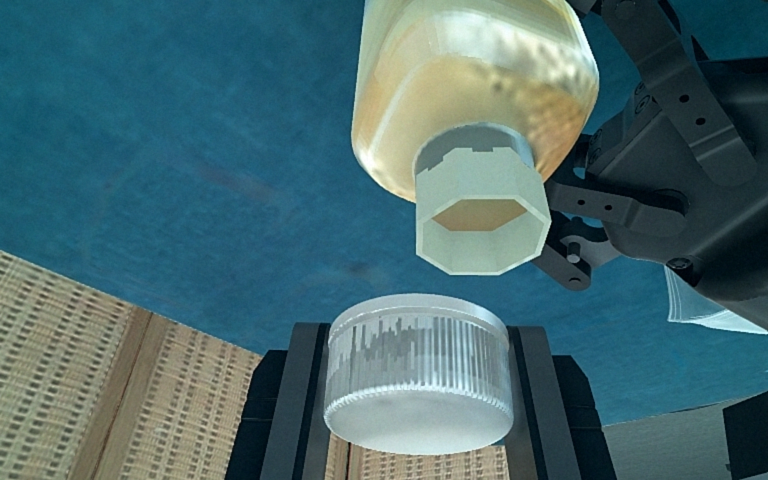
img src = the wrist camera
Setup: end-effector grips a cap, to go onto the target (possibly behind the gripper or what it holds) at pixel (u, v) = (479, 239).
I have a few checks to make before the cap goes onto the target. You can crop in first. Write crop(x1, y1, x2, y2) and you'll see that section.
crop(150, 20, 610, 480)
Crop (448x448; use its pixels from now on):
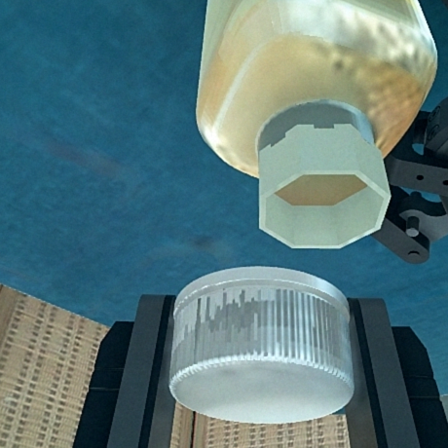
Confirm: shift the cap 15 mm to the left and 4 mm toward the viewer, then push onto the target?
Not yet. That move goes the wrong way. Shift the cap 15 mm to the right and 4 mm toward the viewer. Then slide it straight on.
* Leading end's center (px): [260, 312]
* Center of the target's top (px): [321, 213]
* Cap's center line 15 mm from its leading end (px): [260, 382]
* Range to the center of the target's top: 11.8 cm
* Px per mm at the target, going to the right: 4.4
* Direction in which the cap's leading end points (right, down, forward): [0.04, -0.78, 0.63]
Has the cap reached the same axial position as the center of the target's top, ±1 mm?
No
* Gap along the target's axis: 23 mm
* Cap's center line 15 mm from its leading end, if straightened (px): [260, 382]
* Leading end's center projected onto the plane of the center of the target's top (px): [260, 225]
